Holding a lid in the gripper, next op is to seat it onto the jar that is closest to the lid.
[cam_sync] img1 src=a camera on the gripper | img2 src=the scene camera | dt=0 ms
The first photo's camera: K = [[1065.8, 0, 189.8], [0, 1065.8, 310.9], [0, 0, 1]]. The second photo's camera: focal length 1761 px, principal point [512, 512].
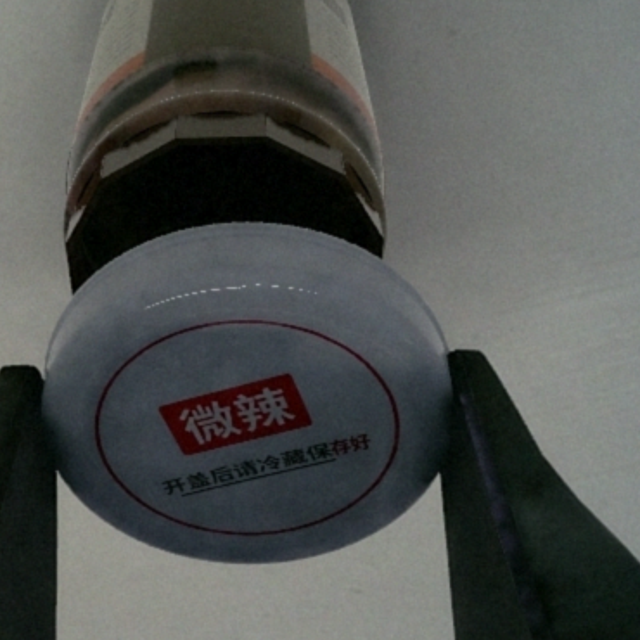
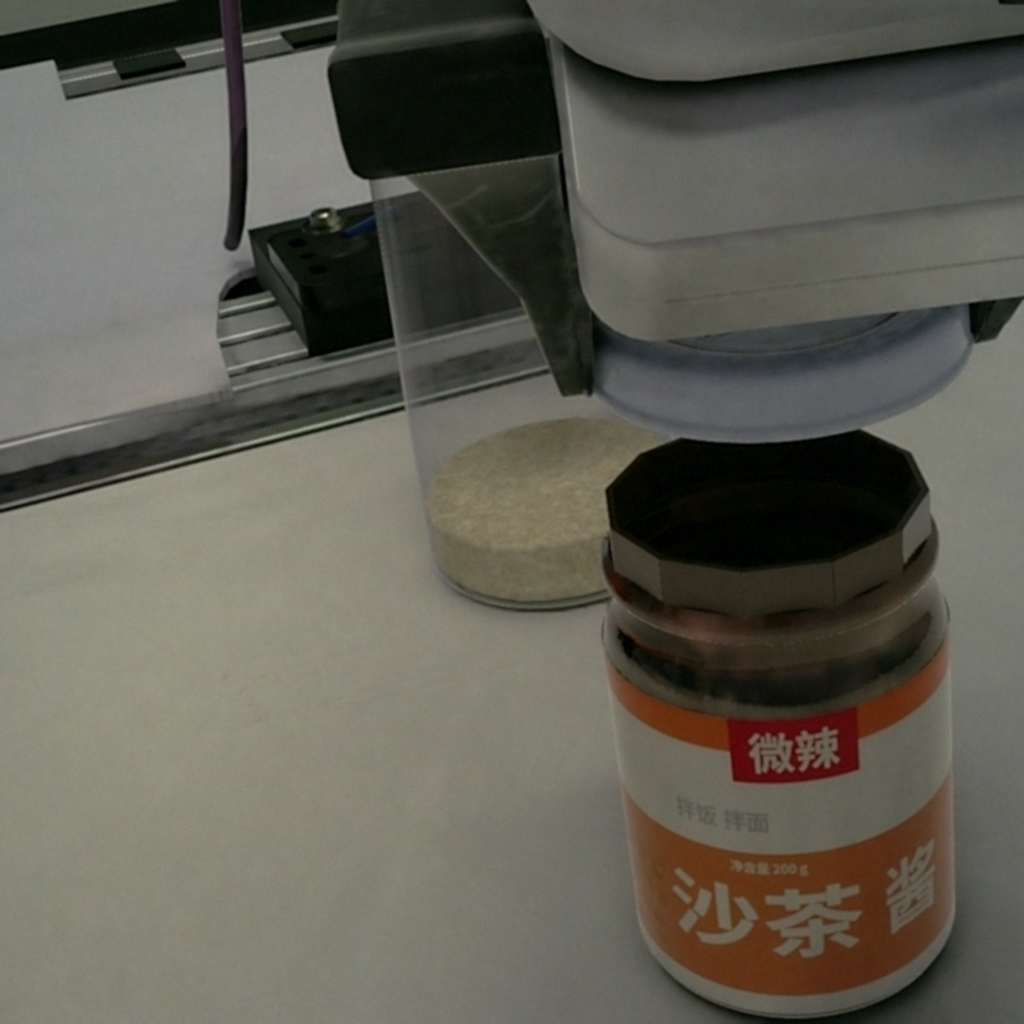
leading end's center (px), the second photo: [776, 353]
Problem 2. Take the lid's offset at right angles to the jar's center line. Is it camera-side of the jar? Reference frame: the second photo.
Yes.
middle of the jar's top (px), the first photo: [224, 276]
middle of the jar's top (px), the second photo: [763, 489]
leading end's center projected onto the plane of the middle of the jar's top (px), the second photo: [785, 493]
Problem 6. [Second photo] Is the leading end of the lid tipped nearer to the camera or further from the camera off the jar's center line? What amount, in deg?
further, 1°
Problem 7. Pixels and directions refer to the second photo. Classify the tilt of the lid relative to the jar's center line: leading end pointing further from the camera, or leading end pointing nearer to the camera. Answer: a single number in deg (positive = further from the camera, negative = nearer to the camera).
1
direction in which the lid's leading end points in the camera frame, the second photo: [0.14, 0.86, 0.49]
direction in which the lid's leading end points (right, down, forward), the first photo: [0.04, -0.63, 0.78]
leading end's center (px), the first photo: [246, 387]
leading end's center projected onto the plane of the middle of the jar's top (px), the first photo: [244, 287]
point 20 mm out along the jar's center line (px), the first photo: [223, 349]
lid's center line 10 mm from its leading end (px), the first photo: [246, 433]
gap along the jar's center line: 26.2 mm
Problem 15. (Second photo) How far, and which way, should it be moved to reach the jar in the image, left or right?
3.7 mm left
